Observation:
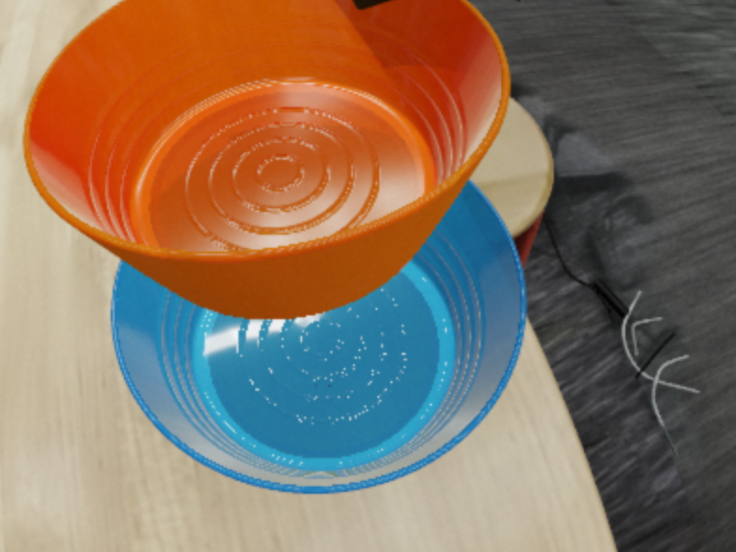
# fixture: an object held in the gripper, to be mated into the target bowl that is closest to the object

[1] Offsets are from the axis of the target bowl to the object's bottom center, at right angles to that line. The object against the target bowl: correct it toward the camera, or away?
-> toward the camera
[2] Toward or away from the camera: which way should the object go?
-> Toward the camera
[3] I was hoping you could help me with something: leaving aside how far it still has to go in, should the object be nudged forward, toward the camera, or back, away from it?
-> forward
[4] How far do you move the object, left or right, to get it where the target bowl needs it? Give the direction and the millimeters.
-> 5.8 mm right
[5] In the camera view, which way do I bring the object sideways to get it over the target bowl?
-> To the right
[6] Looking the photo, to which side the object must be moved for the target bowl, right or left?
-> Right
